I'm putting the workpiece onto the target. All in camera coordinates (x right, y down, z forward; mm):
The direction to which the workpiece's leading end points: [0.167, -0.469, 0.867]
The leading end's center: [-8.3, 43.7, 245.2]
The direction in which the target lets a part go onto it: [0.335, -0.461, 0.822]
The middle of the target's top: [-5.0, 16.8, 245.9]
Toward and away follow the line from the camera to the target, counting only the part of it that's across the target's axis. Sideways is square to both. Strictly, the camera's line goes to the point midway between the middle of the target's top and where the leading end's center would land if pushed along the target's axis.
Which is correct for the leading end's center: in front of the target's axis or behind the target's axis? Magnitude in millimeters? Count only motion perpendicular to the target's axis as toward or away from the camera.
behind, 20 mm
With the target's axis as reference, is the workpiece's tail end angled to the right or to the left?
right
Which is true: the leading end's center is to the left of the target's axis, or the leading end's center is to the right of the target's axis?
right
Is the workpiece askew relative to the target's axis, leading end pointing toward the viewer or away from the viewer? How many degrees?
away, 5 degrees
